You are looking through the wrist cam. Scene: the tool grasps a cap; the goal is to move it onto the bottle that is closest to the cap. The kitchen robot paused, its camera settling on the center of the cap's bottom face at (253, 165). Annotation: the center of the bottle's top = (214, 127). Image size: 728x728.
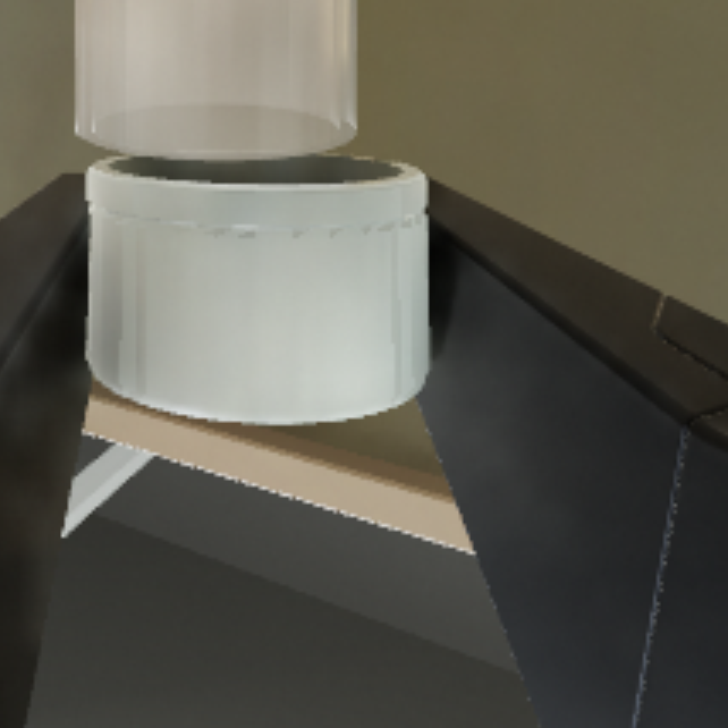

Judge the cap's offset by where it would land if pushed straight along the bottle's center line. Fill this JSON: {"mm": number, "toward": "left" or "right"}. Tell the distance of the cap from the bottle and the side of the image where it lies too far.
{"mm": 3.6, "toward": "right"}
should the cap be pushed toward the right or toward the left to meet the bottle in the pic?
toward the left
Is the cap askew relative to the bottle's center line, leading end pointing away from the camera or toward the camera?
Away
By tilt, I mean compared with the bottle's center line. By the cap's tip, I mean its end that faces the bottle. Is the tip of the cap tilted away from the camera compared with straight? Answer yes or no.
yes
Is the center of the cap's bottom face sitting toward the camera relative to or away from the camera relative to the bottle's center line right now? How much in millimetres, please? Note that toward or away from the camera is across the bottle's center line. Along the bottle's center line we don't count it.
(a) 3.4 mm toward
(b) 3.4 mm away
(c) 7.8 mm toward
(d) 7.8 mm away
d
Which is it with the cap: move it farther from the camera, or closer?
Move it closer to the camera, 7.8 mm.
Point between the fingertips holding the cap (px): (224, 220)
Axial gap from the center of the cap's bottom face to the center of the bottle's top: 5.3 mm
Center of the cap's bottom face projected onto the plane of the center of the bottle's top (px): (253, 111)
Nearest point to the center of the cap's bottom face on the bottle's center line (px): (214, 186)
